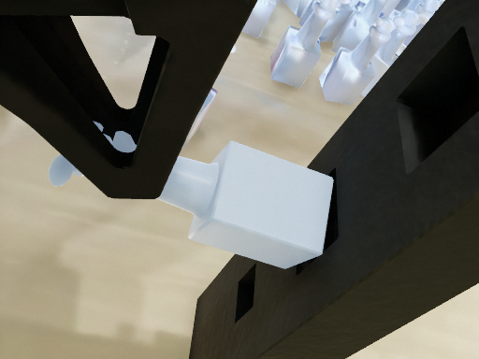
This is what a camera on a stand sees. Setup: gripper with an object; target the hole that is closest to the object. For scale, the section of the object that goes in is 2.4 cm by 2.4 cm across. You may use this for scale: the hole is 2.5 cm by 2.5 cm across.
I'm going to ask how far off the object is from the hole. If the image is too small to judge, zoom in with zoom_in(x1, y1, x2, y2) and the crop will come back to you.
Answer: zoom_in(110, 60, 380, 330)
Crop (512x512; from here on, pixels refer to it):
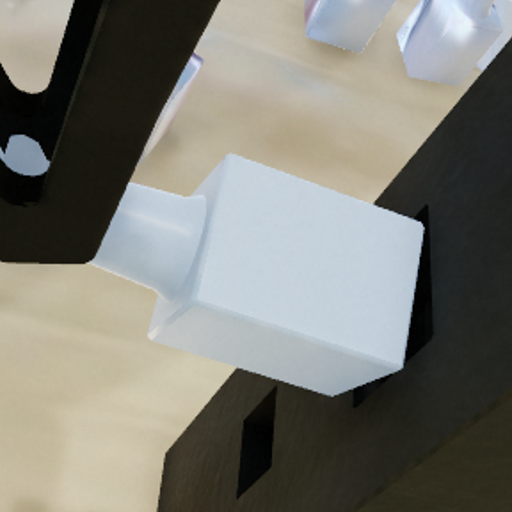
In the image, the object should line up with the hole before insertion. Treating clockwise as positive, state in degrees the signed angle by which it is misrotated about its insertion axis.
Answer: +16°
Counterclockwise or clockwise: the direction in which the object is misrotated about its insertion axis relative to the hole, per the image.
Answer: clockwise
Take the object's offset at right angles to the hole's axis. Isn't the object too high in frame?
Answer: No
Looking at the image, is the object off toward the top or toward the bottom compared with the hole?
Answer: It's off toward the bottom of the image.
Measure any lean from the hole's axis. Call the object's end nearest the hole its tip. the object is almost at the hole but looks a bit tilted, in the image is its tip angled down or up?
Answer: its tip is angled down.
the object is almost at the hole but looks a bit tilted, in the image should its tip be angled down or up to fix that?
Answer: its tip should be angled up.
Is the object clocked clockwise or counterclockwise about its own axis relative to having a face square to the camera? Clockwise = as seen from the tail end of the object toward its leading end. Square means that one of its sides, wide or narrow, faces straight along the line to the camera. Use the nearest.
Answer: counterclockwise
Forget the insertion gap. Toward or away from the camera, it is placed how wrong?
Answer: Too far away from the camera
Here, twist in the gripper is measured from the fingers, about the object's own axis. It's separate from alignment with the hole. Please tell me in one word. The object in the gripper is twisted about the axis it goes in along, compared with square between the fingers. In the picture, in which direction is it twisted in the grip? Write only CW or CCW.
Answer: CW
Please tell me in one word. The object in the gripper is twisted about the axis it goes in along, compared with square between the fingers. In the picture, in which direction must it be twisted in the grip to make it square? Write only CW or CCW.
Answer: CCW
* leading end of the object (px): (378, 313)
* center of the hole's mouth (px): (390, 307)
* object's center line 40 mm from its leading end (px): (141, 234)
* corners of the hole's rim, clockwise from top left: (428, 201), (433, 337), (352, 410), (355, 282)
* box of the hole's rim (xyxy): [352, 201, 433, 410]
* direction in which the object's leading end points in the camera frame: [0.92, 0.32, 0.24]
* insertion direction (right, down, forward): [0.92, 0.29, 0.25]
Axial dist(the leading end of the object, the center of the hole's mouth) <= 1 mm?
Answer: yes
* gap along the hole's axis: 1 mm
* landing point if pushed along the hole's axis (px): (383, 315)
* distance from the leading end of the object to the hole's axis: 2 mm
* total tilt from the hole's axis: 2 deg
